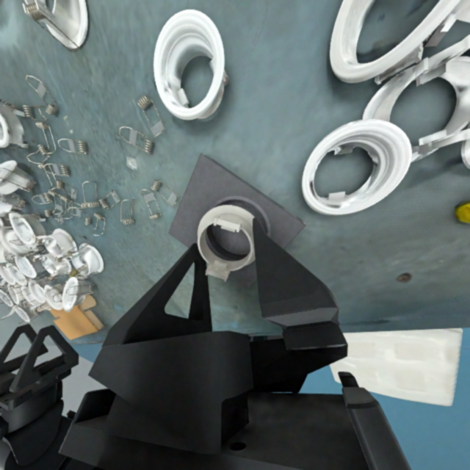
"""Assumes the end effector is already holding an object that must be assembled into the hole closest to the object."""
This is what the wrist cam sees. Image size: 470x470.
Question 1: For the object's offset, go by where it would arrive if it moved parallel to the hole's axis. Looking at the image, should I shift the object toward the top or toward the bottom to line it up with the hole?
Shift it toward the top of the image.
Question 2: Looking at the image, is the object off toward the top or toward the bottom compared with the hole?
It's off toward the bottom of the image.
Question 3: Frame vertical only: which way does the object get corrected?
Toward the top
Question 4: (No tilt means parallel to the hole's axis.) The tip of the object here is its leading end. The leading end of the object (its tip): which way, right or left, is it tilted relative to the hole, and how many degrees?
Left, 4°
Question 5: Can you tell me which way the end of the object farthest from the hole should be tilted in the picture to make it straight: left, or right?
Left
